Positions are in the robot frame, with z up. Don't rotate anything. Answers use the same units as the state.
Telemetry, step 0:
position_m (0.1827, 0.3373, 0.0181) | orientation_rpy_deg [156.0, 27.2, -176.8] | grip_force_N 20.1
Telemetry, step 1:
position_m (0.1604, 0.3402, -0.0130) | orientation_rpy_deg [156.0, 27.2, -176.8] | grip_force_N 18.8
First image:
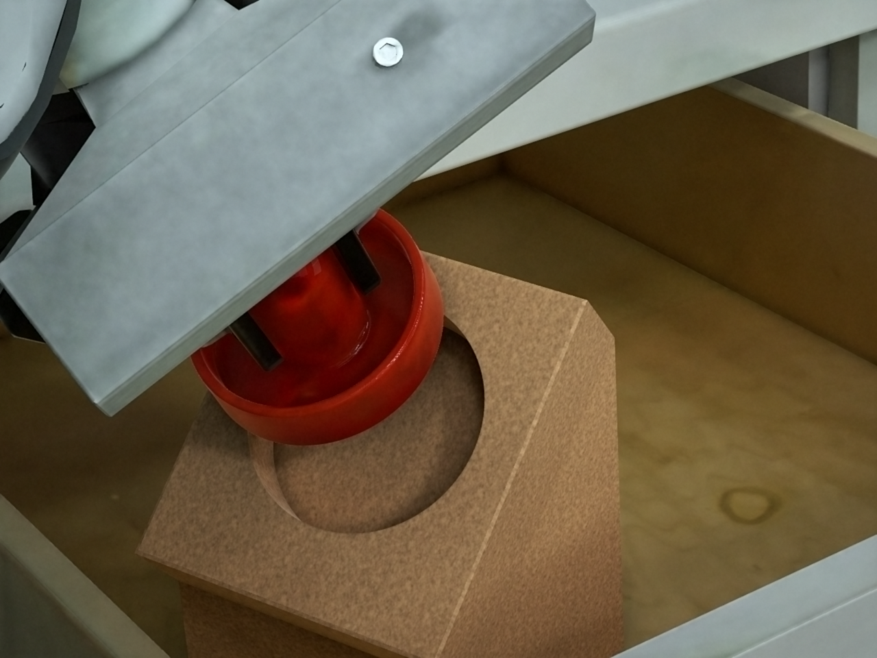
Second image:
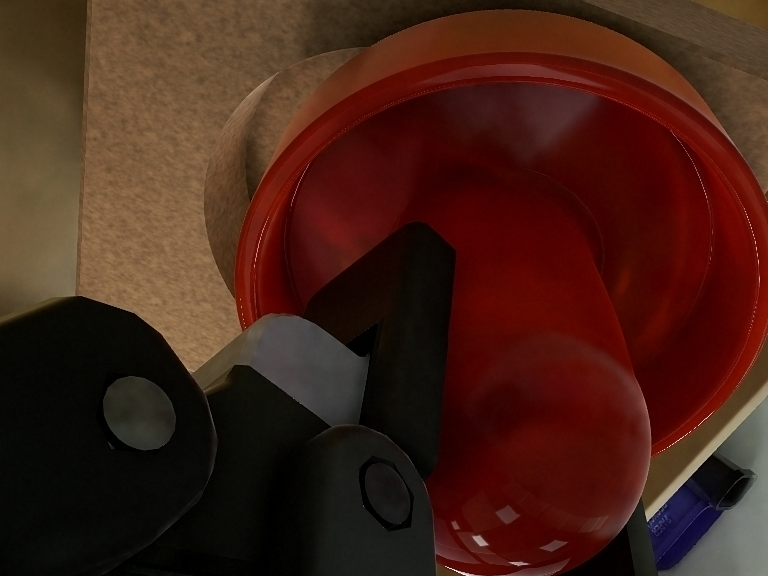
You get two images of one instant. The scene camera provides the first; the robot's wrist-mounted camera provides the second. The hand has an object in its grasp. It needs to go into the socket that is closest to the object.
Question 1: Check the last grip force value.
18.8 N
